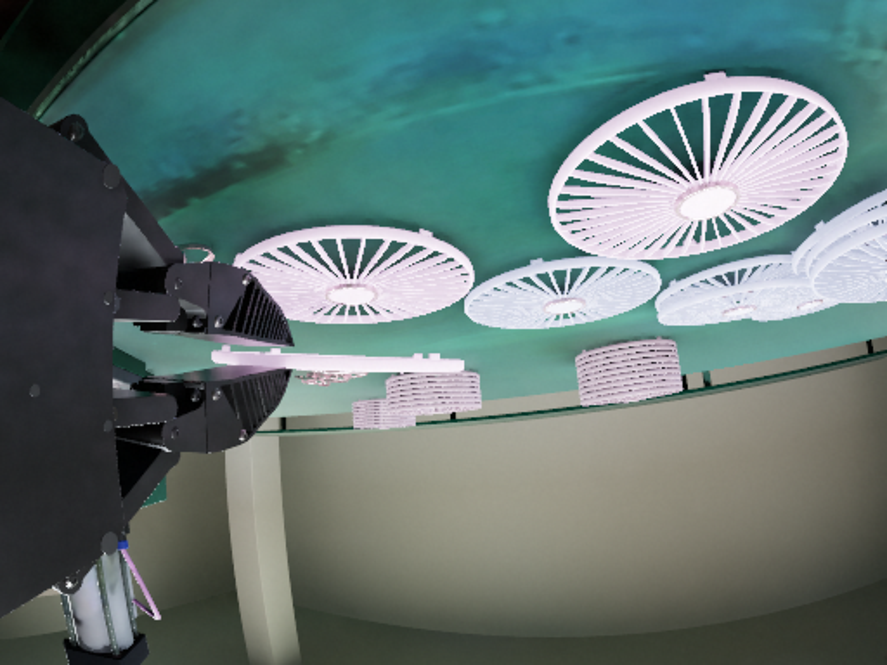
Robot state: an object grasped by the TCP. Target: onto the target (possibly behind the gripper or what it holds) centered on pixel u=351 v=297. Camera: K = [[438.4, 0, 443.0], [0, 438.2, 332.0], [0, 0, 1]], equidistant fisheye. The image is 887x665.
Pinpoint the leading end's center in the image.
(338, 350)
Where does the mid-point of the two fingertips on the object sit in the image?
(265, 355)
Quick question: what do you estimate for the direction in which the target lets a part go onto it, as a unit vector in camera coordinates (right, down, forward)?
[-0.07, -0.97, 0.24]
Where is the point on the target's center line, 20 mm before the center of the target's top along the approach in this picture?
(351, 331)
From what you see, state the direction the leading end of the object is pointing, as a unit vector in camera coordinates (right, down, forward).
[0.03, -1.00, 0.06]
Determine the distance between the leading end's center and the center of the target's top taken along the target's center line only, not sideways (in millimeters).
30.6 mm
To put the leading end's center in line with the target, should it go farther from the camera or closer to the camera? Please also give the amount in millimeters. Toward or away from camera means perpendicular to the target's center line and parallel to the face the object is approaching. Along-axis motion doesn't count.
Can't tell exactly from this view: somewhere between 12.0 mm closer and 1.0 mm farther. A closer look or another angle would help.
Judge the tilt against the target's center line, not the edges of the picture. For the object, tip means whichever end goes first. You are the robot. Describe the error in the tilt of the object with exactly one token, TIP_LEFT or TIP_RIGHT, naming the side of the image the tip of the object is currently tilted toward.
TIP_RIGHT
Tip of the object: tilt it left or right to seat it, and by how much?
Left by 3°
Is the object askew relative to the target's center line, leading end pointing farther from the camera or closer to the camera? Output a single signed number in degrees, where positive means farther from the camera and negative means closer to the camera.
-12
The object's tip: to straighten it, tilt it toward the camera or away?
Away, by 12°.
